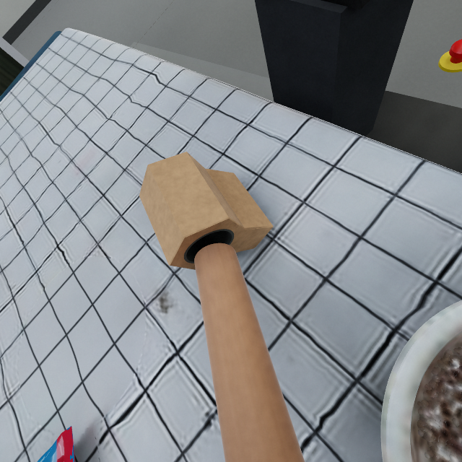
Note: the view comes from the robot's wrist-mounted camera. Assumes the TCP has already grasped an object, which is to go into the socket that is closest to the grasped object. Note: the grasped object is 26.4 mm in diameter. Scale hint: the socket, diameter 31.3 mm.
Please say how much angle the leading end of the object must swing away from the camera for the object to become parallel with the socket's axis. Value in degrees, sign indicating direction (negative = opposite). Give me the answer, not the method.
-17
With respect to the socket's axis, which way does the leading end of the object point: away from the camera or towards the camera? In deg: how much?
away, 17 deg
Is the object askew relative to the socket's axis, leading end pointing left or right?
right
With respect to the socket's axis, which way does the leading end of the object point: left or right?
right
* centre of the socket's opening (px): [209, 247]
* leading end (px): [215, 257]
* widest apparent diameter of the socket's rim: 50 px
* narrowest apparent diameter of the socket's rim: 22 px
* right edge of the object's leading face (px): [235, 249]
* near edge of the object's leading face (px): [209, 243]
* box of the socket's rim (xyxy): [186, 230, 231, 261]
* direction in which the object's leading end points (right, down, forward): [-0.23, -0.68, 0.69]
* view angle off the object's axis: 51 deg
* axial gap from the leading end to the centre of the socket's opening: 7 mm
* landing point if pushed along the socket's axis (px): [210, 248]
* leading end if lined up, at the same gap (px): [214, 255]
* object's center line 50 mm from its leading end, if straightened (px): [257, 334]
